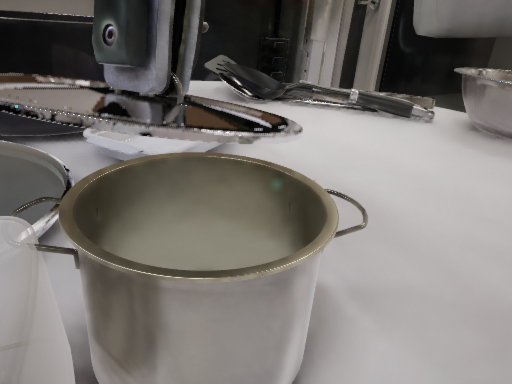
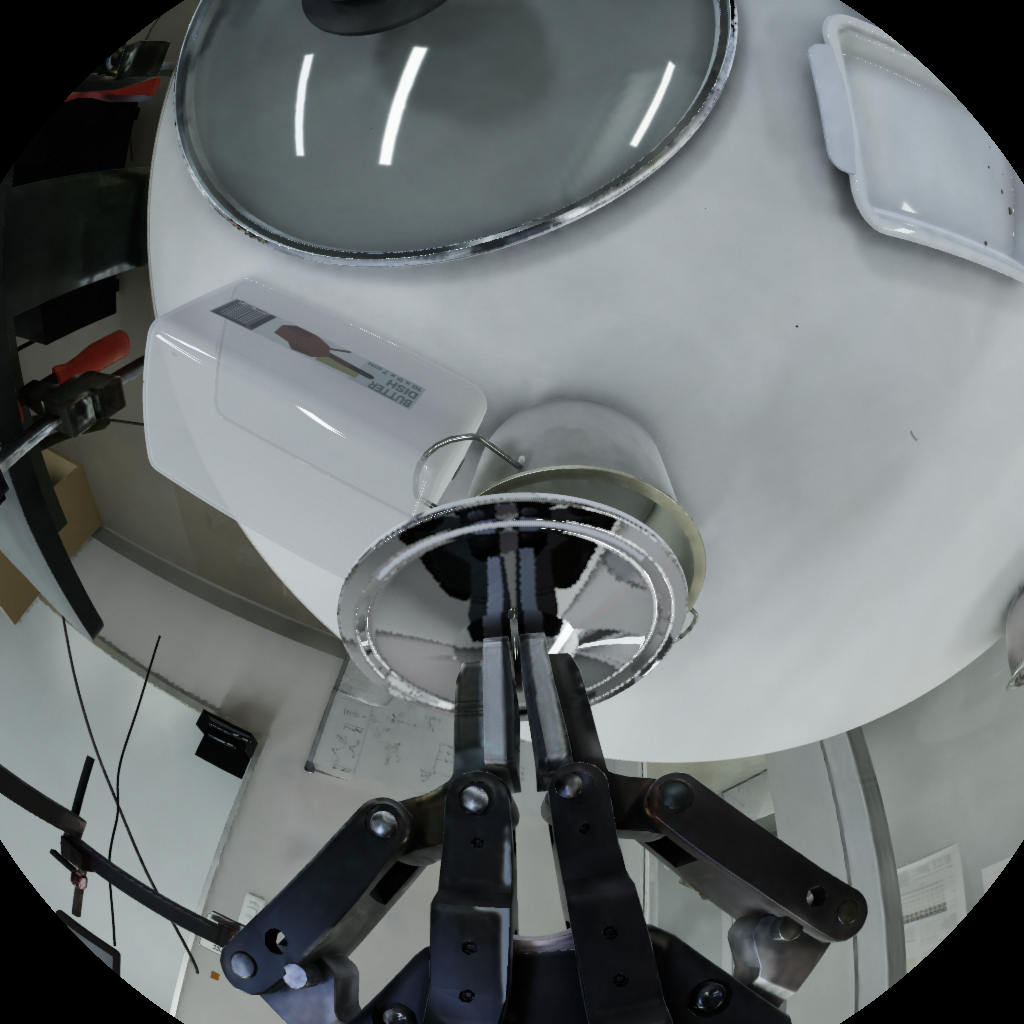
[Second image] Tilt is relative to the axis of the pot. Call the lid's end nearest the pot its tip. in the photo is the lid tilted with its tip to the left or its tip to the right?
left
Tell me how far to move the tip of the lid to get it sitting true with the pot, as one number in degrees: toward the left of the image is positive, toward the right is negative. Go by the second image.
-9.6°
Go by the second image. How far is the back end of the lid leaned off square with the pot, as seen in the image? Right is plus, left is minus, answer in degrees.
9.6°
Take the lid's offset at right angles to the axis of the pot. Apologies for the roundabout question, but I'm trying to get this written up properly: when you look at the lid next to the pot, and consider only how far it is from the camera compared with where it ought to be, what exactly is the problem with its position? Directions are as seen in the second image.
It's too close to the camera
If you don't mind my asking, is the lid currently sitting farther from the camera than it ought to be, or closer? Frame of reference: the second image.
closer
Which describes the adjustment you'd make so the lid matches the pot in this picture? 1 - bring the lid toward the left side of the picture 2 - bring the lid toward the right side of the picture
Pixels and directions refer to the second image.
2
